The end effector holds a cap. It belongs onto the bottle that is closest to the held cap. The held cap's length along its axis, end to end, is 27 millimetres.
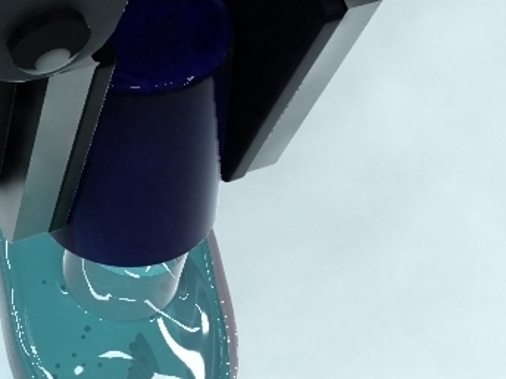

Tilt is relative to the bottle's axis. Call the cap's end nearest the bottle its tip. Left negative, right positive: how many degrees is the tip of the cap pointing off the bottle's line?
10°

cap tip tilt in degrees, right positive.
10

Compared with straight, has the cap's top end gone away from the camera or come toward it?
Away

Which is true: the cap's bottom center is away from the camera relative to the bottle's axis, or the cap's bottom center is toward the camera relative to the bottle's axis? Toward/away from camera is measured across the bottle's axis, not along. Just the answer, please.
Away

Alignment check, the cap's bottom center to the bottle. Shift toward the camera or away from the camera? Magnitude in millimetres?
Toward, 2.0 mm
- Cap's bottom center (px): [128, 202]
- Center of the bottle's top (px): [121, 271]
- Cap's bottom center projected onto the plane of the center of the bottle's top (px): [115, 257]
